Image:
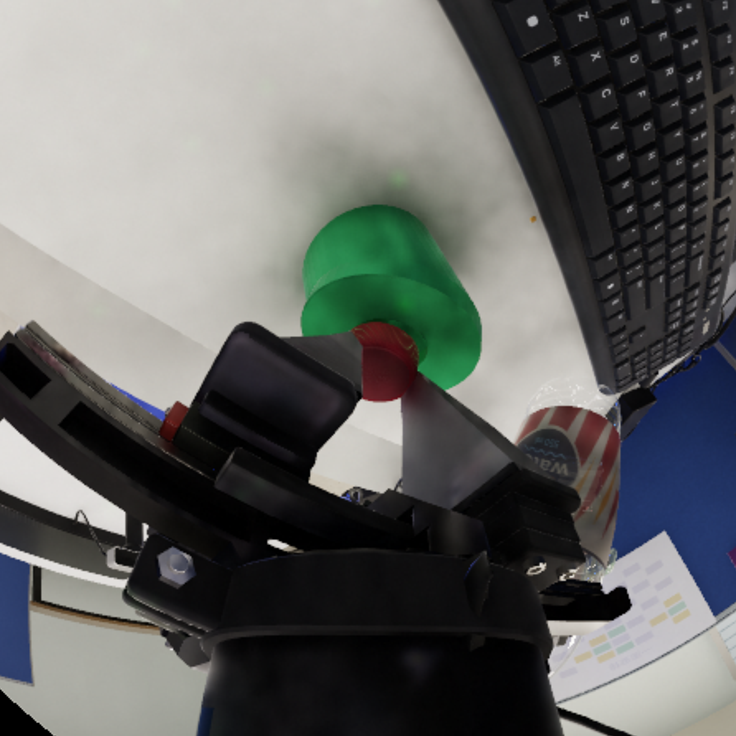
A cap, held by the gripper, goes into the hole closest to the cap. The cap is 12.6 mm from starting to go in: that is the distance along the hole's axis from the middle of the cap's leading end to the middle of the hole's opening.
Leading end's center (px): (379, 354)
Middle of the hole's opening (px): (388, 346)
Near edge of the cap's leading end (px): (386, 323)
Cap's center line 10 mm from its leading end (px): (376, 371)
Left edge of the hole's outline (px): (349, 336)
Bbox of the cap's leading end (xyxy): [340, 322, 419, 384]
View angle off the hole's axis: 51°
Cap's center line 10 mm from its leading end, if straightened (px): (374, 375)
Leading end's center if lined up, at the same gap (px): (382, 369)
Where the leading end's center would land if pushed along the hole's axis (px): (385, 331)
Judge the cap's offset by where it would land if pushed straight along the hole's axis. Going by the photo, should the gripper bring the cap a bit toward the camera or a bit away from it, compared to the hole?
A bit away from the camera, 9 mm.
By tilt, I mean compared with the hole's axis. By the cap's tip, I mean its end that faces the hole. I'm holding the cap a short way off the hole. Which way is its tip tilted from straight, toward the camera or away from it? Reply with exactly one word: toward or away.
away
